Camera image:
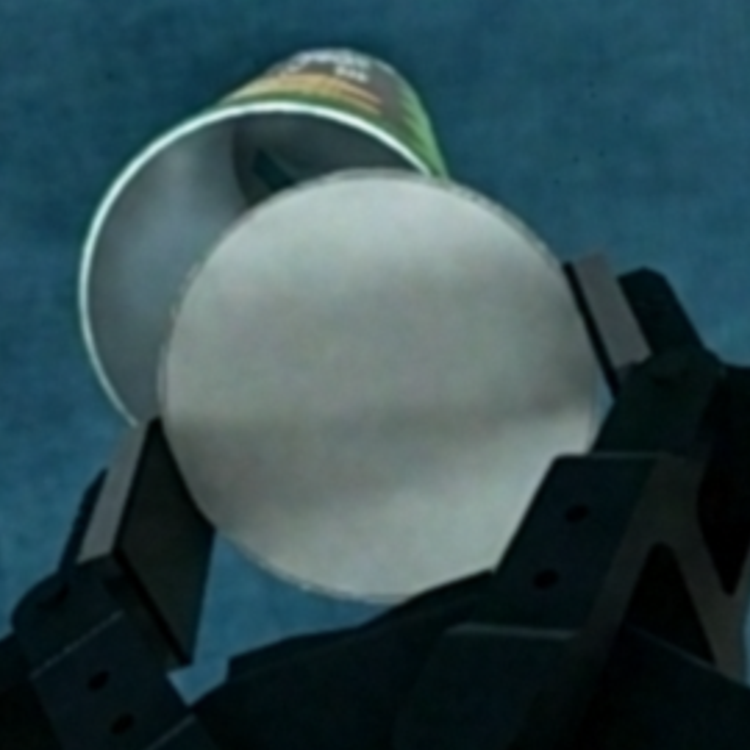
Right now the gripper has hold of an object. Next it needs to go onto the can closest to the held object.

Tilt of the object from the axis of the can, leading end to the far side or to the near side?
far side
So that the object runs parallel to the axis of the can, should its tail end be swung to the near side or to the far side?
far side
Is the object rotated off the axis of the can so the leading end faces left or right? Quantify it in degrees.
5° right
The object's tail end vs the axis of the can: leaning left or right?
left
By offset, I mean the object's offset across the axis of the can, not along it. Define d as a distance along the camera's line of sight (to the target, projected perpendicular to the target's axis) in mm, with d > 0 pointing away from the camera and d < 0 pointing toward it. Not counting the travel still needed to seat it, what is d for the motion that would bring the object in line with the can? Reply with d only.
-9
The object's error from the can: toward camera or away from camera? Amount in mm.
Away from camera, 9 mm.
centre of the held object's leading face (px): (379, 382)
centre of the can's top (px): (280, 304)
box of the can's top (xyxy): [75, 99, 483, 495]
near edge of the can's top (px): (309, 100)
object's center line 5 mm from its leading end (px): (376, 390)
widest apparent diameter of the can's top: 410 px
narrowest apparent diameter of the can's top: 394 px
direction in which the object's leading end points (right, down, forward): [0.08, -0.14, 0.99]
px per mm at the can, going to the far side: 5.8
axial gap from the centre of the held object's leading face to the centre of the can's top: 0.6 cm
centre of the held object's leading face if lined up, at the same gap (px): (277, 313)
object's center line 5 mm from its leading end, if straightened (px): (379, 392)
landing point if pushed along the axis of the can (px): (379, 371)
